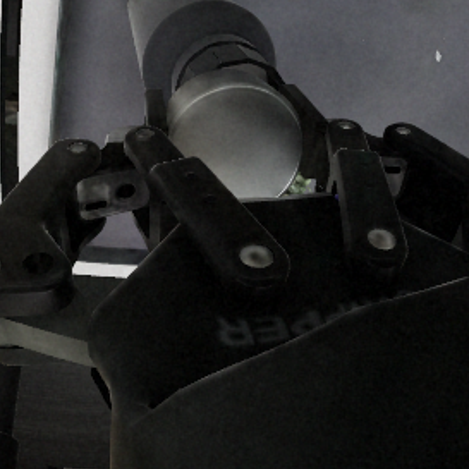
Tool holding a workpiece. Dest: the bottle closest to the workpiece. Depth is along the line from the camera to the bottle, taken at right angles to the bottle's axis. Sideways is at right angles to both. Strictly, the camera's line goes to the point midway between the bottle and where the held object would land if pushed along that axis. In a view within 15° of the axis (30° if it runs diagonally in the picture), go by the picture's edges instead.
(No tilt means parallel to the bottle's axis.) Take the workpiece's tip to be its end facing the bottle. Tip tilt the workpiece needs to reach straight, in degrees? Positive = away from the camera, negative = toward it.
-9°

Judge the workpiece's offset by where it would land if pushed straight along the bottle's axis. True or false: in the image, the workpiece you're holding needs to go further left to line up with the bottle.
False

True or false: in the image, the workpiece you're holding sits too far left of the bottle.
True

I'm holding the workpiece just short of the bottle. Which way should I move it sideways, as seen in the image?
Right.
